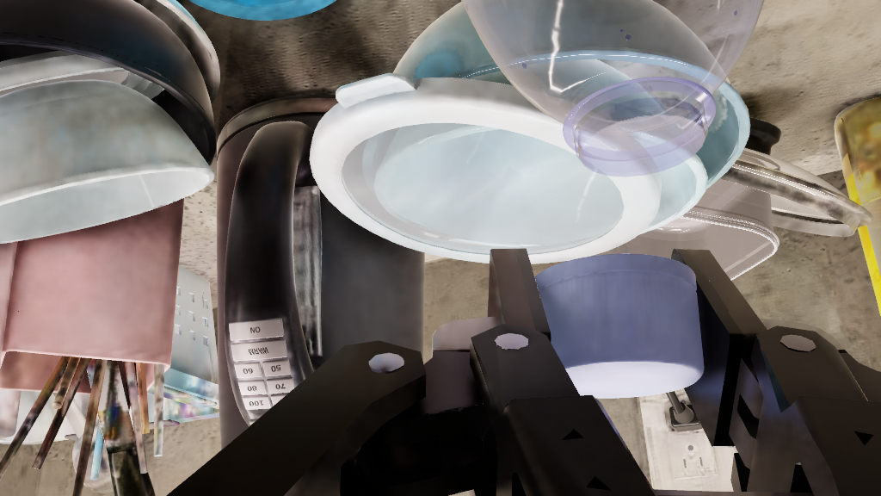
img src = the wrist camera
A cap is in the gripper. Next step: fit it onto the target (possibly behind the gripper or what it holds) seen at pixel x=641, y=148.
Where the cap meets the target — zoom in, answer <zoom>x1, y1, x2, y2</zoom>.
<zoom>410, 40, 810, 440</zoom>
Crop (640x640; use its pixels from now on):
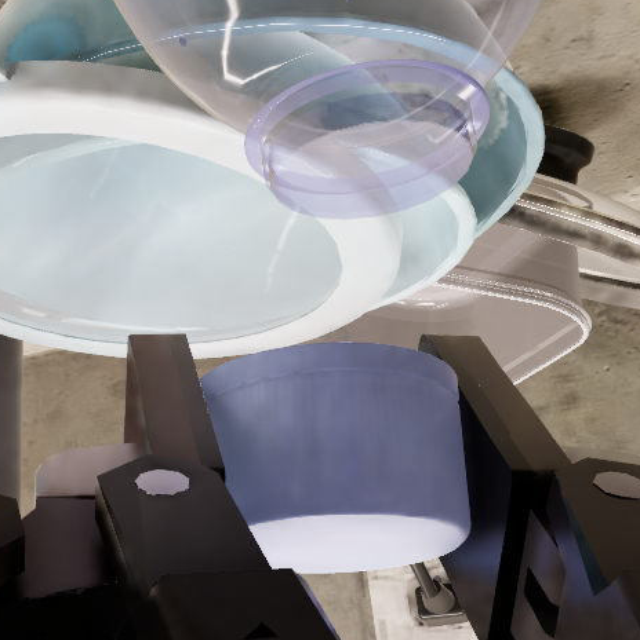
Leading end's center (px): [321, 389]
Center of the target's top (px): [370, 173]
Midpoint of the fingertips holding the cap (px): [294, 404]
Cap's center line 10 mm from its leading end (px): [328, 472]
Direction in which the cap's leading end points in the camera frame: [0.00, -0.93, 0.38]
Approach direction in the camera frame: [-0.05, -0.92, 0.39]
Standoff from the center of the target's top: 29.7 mm
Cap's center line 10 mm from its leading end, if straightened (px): [333, 472]
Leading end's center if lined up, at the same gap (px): [406, 393]
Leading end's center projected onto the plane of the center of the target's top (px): [291, 166]
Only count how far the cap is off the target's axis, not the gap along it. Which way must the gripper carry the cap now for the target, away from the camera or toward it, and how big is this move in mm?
Away from the camera, 5.4 mm.
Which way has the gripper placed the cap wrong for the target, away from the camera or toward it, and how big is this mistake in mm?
Toward the camera, 5.4 mm.
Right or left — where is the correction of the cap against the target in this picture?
Right
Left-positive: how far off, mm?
9.5 mm
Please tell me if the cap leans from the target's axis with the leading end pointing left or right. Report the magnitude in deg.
3° right
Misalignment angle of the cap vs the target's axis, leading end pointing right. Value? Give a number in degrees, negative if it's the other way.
3
